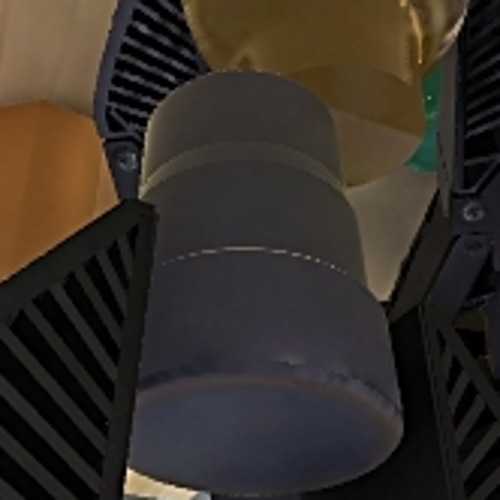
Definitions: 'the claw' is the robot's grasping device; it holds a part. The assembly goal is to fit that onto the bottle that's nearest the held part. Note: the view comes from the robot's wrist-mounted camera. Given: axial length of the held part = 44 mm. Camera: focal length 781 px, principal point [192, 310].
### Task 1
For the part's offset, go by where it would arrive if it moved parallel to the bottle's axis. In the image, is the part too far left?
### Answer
Yes
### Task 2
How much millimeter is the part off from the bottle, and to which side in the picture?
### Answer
12.7 mm to the left
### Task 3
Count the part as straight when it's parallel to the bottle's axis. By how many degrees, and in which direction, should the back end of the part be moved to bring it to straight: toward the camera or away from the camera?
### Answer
3°, away from the camera
